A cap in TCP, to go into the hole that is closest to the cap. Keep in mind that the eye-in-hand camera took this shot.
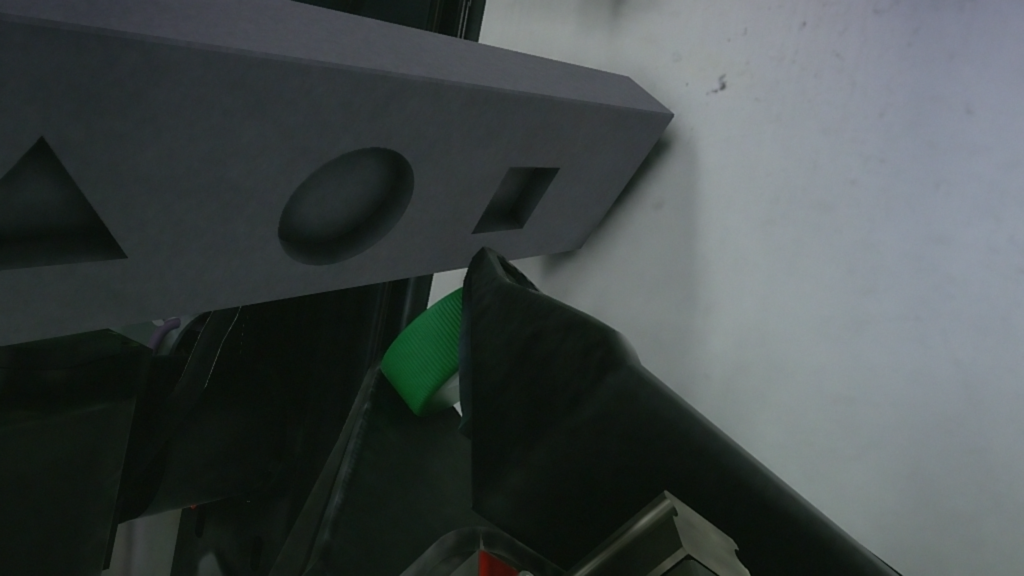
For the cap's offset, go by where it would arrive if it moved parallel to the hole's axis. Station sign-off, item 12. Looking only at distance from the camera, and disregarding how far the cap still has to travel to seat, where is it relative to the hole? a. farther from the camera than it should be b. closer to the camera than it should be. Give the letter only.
a

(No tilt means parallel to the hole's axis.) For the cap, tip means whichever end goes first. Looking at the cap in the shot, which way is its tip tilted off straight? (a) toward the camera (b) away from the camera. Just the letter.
a

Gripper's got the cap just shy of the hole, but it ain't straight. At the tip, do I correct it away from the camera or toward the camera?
Away
